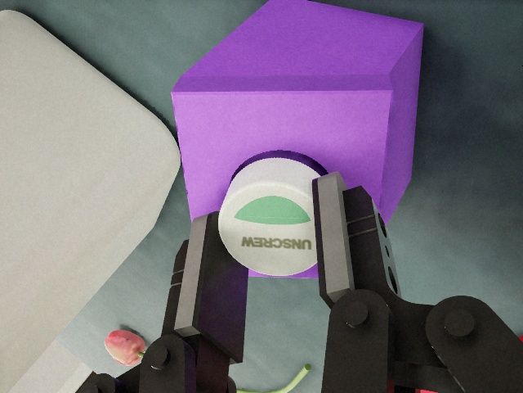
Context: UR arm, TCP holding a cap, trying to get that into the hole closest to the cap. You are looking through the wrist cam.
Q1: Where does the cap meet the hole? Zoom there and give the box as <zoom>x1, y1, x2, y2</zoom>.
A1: <zoom>170, 110, 370, 310</zoom>
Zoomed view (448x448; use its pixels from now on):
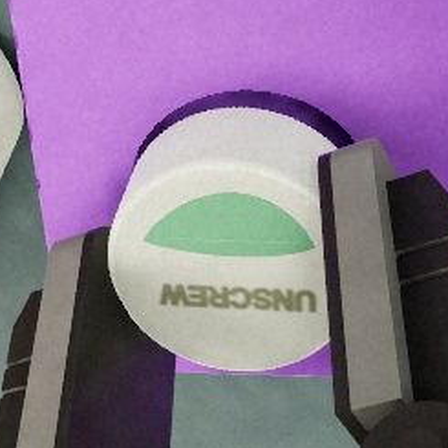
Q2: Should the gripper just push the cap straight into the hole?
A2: No. Swing the cap's tail end 5 degrees right and 3 degrees farther from the camera, pivoting on its leading end. Then slide it straight in.
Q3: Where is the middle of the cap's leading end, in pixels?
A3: (246, 214)
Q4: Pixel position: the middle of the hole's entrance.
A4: (249, 196)
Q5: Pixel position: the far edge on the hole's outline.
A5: (240, 290)
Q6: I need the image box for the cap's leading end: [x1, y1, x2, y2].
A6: [128, 106, 367, 312]
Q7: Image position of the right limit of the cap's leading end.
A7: (366, 232)
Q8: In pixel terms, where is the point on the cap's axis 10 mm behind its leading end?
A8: (235, 257)
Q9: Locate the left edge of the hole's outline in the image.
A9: (129, 184)
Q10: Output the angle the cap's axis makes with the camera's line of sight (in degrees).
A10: 33
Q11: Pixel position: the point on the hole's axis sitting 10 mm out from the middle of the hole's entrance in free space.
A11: (245, 241)
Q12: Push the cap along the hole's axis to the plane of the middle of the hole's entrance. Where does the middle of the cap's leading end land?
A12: (247, 197)
